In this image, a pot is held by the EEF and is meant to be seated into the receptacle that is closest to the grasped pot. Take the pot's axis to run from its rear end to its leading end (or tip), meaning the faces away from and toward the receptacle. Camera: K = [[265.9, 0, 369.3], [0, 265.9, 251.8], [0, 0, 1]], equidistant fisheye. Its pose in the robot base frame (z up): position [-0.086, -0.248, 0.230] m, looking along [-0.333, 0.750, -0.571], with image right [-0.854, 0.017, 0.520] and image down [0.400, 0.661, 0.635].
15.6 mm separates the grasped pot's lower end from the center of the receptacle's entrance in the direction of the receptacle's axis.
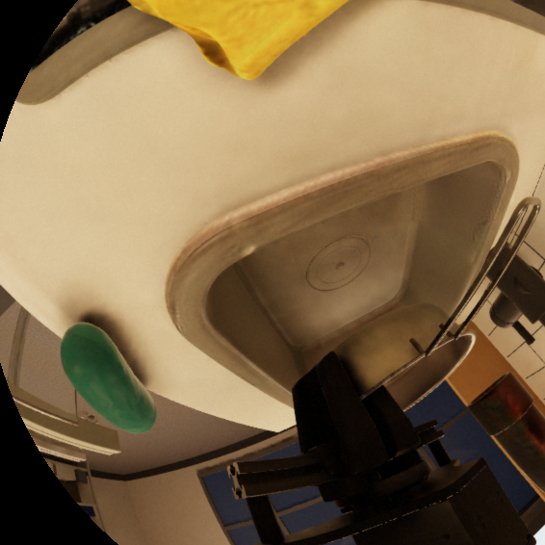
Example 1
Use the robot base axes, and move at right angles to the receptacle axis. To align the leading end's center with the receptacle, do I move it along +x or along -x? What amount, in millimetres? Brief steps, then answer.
Move right ≈ 14.0 mm, along [-0.97, -0.23, 0.00]
Move to the far side ≈ 20.3 mm, along [-0.23, 0.97, 0.00]
x: 14.0 × -0.97 + 20.3 × -0.23 = -18.2 mm
Answer: 18.2 mm -x
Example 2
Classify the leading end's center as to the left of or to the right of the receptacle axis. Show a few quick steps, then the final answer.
Leading end at [377, 355], receptacle at [388, 331]
Gap along the axis ≈ 15.6 mm
Pushed straight in, it lands at [363, 335]
Its miss has a component of 22.1 px left
Scale that way ≈ 1.58 px/mm
Offset = 22.1 / 1.58 = 14.0 mm
Answer: left
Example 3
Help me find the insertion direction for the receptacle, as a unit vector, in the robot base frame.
[0.00, 0.00, -1.00]
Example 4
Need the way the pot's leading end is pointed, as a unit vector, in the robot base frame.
[0.01, 0.09, -1.00]
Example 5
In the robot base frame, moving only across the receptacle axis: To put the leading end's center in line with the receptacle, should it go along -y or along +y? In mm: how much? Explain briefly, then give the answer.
Move right ≈ 14.0 mm, along [-0.97, -0.23, 0.00]
Move to the far side ≈ 20.3 mm, along [-0.23, 0.97, 0.00]
y: 14.0 × -0.23 + 20.3 × 0.97 = 16.5 mm
Answer: 16.5 mm +y
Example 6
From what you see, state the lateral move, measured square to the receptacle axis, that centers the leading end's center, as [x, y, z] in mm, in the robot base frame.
[-18.3, 16.5, 0.0]
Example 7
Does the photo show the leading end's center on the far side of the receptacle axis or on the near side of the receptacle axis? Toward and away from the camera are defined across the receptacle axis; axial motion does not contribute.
near side
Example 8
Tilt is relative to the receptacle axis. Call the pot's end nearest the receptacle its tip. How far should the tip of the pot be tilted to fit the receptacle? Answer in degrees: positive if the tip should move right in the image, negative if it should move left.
+2°
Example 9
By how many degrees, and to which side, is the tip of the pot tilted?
2° to the left
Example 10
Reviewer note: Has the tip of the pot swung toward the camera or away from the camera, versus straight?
The tip has swung 5° away from the camera.
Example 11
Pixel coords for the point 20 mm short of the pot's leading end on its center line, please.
[397, 382]
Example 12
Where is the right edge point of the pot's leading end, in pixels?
[435, 312]
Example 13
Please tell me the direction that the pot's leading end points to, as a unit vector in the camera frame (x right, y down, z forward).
[-0.52, -0.57, 0.64]
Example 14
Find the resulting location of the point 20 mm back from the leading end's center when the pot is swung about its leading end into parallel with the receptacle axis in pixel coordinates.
[396, 383]
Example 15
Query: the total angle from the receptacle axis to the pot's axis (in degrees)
5
